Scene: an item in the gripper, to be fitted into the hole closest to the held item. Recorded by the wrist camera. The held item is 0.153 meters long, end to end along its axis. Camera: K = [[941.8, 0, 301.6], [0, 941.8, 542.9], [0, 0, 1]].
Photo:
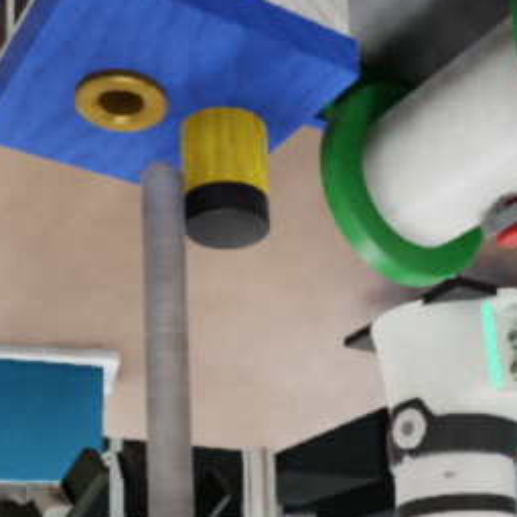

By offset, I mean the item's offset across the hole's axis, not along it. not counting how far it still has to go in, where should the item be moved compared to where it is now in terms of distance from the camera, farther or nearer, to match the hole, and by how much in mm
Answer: nearer, 3.4 mm
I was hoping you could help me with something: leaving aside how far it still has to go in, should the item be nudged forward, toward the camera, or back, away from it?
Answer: forward
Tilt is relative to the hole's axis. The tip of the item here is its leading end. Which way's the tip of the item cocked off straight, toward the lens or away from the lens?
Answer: Away
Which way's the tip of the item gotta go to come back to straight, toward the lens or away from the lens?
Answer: Toward
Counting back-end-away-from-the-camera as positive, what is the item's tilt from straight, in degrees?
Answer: -2 degrees
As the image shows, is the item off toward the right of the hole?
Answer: Yes
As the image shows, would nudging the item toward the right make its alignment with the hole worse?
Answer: Yes
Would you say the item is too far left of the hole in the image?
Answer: No
